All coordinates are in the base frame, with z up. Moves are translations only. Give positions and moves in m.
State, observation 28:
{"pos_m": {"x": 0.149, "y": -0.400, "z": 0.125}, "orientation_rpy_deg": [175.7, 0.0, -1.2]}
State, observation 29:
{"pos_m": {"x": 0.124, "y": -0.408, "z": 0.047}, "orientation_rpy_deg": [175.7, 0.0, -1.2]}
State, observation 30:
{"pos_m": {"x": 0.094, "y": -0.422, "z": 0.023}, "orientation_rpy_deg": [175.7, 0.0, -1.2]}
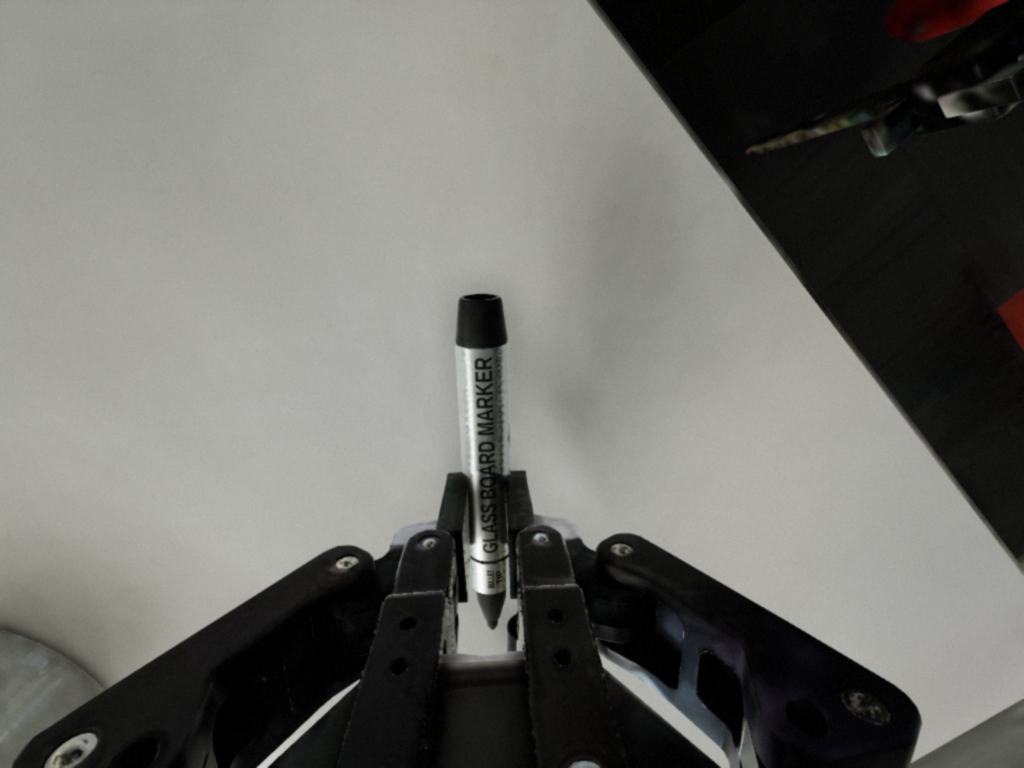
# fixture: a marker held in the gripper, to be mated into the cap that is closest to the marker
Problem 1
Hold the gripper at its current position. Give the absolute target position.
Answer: {"x": 0.094, "y": -0.422, "z": 0.023}
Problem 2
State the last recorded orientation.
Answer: [175.7, 0.0, -1.2]
